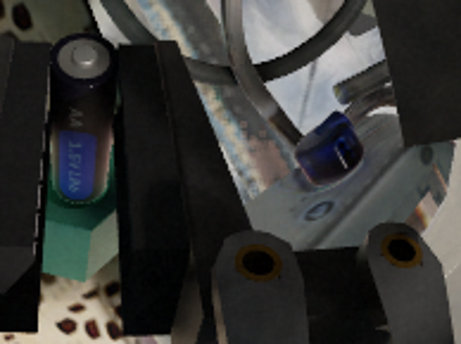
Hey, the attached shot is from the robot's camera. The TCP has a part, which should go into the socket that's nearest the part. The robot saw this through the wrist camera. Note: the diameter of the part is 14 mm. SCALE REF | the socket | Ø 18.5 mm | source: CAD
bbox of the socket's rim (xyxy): [38, 151, 108, 208]
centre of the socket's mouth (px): [73, 179]
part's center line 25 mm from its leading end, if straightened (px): [84, 118]
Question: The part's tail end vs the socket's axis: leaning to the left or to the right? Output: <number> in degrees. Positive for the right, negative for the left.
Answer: -1
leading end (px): [79, 180]
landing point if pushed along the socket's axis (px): [79, 186]
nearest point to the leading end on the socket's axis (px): [73, 173]
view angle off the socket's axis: 35 degrees
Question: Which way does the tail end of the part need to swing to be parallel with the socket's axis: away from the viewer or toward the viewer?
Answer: away
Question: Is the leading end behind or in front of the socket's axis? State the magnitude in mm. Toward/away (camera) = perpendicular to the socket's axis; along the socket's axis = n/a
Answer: 2.2 mm in front
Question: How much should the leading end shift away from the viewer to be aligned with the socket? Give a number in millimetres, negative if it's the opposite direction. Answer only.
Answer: 2.2
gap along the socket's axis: 2.5 mm
